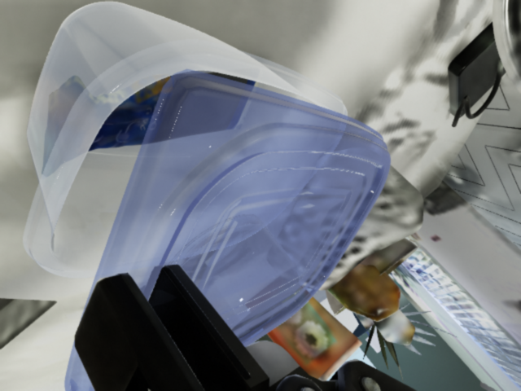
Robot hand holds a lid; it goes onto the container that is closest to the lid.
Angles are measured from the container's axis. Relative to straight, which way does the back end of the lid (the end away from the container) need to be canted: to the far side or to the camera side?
Far side

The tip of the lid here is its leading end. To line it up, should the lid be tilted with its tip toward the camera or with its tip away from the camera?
Tilt it 6° with its tip toward the camera.

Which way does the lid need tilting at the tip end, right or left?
Right

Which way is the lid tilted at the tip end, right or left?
Left
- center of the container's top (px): x=226, y=185
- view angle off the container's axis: 62°
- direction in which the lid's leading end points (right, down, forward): [-0.70, -0.53, 0.48]
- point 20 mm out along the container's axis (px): x=250, y=217
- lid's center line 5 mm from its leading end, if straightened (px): x=280, y=258
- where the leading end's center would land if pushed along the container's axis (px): x=224, y=185
